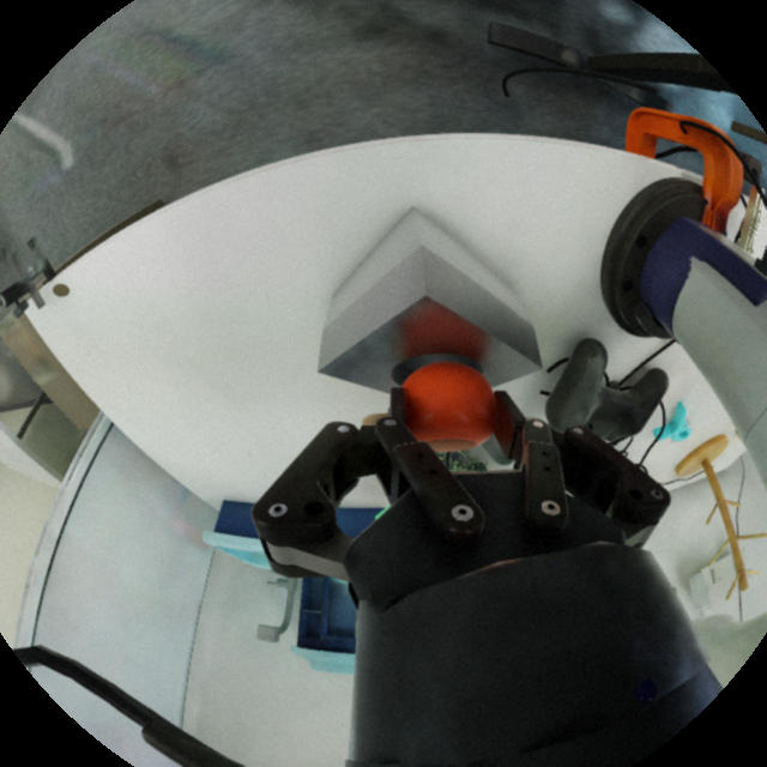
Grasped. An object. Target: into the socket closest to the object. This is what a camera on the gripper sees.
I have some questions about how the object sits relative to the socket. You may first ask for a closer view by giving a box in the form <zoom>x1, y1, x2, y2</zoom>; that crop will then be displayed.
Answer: <zoom>350, 300, 570, 520</zoom>
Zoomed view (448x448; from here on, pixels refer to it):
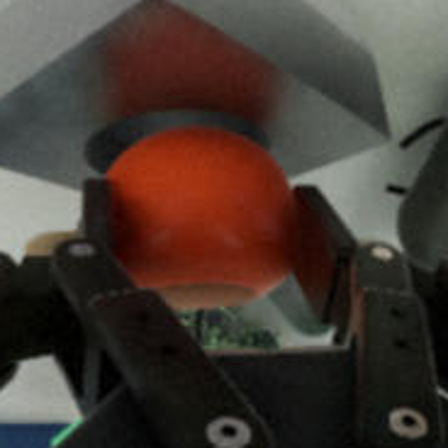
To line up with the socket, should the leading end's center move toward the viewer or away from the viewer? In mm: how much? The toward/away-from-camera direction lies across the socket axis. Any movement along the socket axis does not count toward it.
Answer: Away, 4.0 mm
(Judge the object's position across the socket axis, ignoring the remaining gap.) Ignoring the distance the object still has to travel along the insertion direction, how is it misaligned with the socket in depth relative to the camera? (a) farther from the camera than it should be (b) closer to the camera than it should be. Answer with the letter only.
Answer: b
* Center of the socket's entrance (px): [177, 153]
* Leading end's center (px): [192, 149]
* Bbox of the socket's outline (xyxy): [83, 109, 270, 187]
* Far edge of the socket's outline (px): [180, 187]
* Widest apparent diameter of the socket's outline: 187 px
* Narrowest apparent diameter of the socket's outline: 78 px
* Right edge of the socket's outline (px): [270, 148]
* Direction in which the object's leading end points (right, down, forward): [0.04, -0.91, 0.41]
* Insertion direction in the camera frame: [0.02, -0.92, 0.39]
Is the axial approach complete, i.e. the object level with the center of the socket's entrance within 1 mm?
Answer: Yes
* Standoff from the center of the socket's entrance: 0.7 mm
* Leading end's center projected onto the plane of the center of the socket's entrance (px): [192, 147]
